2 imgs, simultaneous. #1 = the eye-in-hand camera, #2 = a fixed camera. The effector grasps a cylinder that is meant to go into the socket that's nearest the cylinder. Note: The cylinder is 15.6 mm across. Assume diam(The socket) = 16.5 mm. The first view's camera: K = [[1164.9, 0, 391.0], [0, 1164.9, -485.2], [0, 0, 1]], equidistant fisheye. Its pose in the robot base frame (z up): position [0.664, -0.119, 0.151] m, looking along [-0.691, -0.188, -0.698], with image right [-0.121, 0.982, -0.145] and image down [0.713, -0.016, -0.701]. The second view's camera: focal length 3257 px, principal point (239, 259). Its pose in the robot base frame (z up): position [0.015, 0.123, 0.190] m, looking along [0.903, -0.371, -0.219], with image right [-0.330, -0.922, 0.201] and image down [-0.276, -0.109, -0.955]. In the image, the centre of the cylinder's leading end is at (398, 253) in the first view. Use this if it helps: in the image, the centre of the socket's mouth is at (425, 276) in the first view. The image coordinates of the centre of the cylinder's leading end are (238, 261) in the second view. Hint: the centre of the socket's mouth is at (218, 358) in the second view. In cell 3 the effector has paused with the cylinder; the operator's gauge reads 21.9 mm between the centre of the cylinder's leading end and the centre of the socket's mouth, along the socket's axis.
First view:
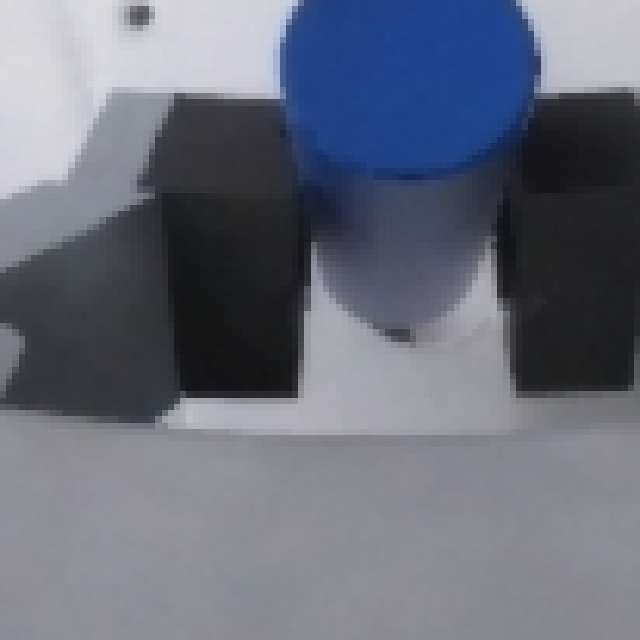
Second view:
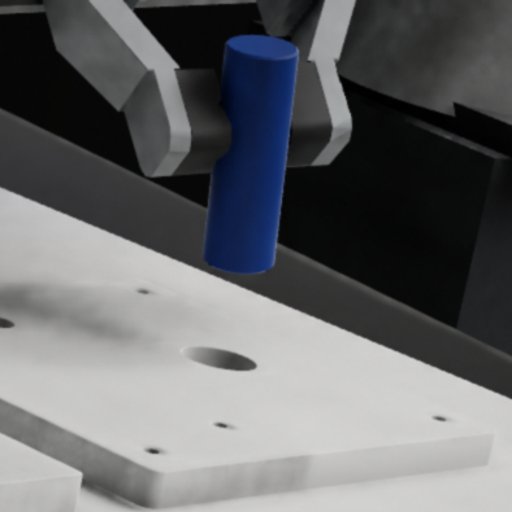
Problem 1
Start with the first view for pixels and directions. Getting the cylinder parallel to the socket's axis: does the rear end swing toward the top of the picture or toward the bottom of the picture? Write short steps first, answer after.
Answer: Leading end at (398, 253)
30 mm back along its center line: (404, 158)
If it were straight, that would be at (340, 192)
The difference has a component of 34.7 px toward the top of the picture
At about 12.81 px/mm, that's 34.7 / 12.81 = 2.7 mm
Its rear end leans asin(2.7 / 30) = 5° that way, so its leading end points toward the bottom of the picture
Answer: down
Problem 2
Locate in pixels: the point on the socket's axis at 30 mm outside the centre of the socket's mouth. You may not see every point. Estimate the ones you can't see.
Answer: (385, 235)
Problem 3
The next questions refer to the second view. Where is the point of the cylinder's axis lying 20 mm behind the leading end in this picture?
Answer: (247, 174)
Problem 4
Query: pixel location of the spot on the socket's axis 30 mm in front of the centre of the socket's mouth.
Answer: (246, 225)
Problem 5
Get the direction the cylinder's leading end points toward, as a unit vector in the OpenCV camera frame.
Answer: [-0.10, 0.93, 0.36]
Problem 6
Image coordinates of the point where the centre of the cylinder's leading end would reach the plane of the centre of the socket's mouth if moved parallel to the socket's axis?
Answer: (217, 357)
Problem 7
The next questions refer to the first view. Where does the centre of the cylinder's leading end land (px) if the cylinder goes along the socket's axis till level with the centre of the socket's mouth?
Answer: (425, 280)
